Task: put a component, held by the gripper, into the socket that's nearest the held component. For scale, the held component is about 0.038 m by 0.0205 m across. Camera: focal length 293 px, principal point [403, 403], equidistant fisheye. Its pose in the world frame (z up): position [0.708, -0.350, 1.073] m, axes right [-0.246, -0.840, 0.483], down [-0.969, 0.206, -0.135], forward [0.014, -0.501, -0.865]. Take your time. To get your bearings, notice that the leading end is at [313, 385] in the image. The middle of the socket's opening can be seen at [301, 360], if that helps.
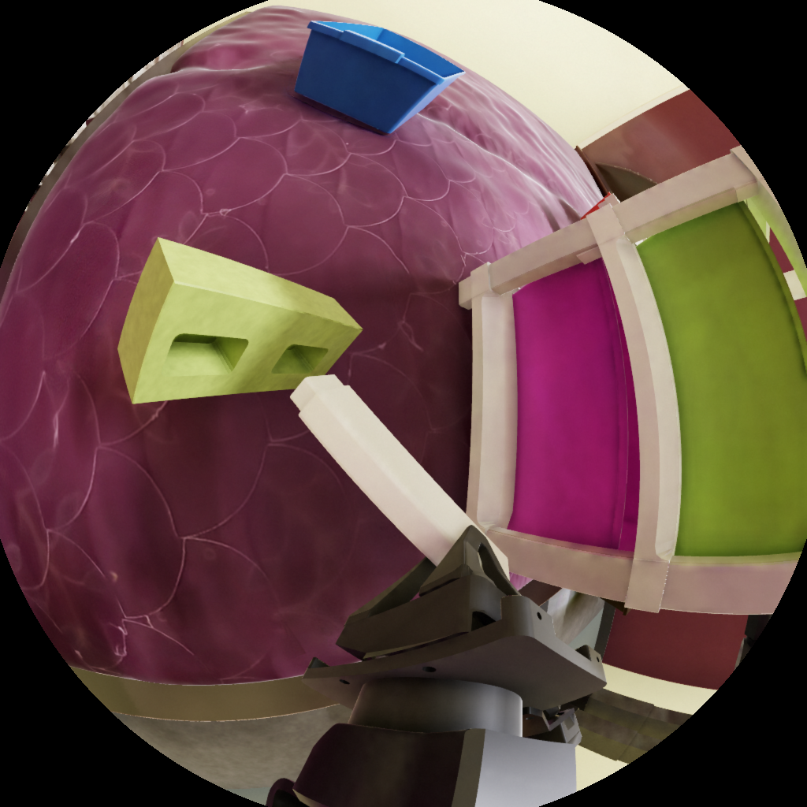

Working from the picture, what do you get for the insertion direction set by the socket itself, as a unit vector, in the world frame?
[0.88, 0.32, -0.36]
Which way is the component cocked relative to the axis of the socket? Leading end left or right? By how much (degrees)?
1° left
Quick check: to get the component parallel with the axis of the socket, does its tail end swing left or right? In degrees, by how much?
1° left
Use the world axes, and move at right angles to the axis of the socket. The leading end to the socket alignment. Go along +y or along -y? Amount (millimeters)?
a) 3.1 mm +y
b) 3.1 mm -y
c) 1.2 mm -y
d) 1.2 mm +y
b
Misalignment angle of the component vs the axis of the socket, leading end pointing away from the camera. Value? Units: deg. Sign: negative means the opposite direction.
-5
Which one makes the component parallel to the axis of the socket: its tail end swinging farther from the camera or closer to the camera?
Closer
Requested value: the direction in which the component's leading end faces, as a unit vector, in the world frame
[0.88, 0.37, -0.29]
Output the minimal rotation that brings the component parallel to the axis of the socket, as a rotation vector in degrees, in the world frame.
[-2, 4, -2]
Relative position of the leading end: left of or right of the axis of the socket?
Left
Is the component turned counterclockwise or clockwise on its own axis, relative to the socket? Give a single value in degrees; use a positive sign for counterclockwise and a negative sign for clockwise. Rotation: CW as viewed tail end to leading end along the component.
-2
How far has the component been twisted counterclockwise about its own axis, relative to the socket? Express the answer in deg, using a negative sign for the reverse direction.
-2
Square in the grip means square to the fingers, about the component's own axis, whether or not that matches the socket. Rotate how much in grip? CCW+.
+3°
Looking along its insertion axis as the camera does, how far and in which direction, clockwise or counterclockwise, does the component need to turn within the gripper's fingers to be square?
It needs to turn 3° counterclockwise in the fingers.
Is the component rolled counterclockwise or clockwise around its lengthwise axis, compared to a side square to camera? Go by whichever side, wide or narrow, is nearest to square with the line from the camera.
Counterclockwise
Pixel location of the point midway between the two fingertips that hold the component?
[461, 541]
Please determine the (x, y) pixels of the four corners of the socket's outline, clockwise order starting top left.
[289, 343], [330, 348], [310, 373], [269, 373]
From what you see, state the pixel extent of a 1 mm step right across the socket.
1.7
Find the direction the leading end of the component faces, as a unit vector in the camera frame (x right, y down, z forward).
[-0.67, -0.74, 0.07]
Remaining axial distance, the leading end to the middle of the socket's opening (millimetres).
18.0 mm
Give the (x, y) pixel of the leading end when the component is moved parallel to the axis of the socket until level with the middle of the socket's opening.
[296, 363]
